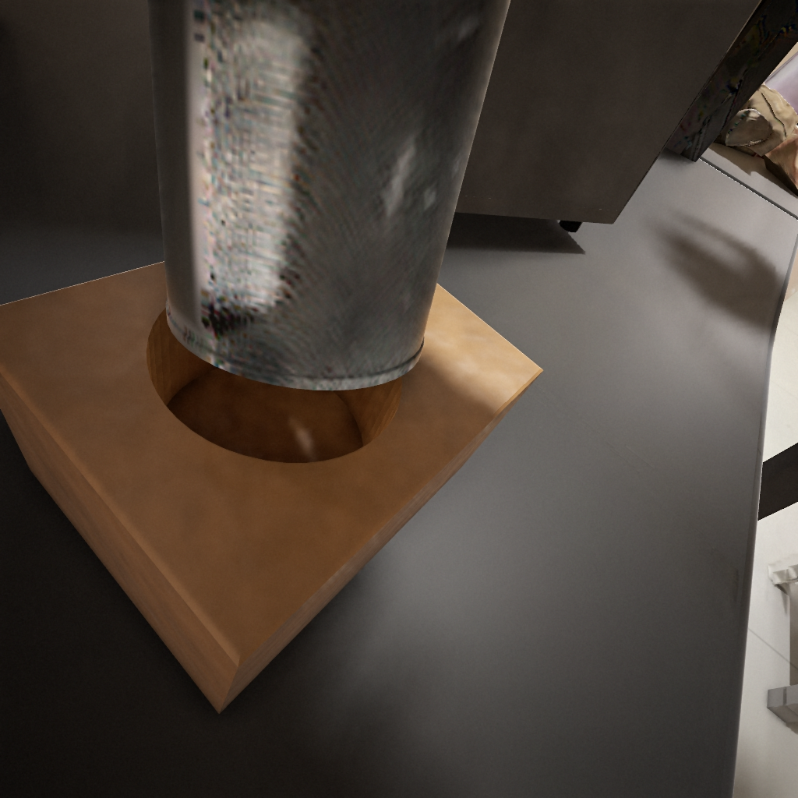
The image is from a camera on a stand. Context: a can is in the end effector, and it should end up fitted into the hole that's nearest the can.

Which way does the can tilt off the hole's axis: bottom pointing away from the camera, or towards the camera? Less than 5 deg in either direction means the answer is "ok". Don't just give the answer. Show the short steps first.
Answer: If it were straight, the can would be seen about 48° from end-on
It's seen about 64° from end-on
Its upper end leans 64 - 48 = 16° away from the camera, so its bottom points towards the camera
Final answer: Towards
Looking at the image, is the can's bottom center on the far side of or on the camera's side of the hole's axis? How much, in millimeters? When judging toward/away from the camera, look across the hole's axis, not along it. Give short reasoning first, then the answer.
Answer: Bottom at (302, 323), hole at (285, 356)
Gap along the axis ≈ 7.6 mm
Pushed straight in, it lands at (296, 348)
Its miss has a component of 10.7 px away from the camera
Scale that way ≈ 3.18 px/mm
Offset = 10.7 / 3.18 = 3.4 mm
Final answer: Far side, 3.4 mm
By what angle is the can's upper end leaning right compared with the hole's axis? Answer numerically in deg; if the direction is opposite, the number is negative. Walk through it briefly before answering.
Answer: Bottom at (302, 323)
50 mm back along its center line: (336, 40)
If it were straight, that would be at (365, 62)
The difference has a component of 35.9 px left
At about 7.05 px/mm, that's 35.9 / 7.05 = 5.1 mm
Its upper end leans asin(5.1 / 50) = 6° that way, so its bottom points right
Final answer: -6
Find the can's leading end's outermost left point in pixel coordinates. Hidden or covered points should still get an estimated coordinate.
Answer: (170, 301)
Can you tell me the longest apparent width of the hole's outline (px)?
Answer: 259 px
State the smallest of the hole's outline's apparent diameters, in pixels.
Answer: 182 px
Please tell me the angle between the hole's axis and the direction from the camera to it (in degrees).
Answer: 44 deg
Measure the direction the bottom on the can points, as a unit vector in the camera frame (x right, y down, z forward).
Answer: [-0.22, 0.82, 0.53]
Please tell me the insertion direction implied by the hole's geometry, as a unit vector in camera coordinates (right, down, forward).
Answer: [-0.33, 0.61, 0.72]
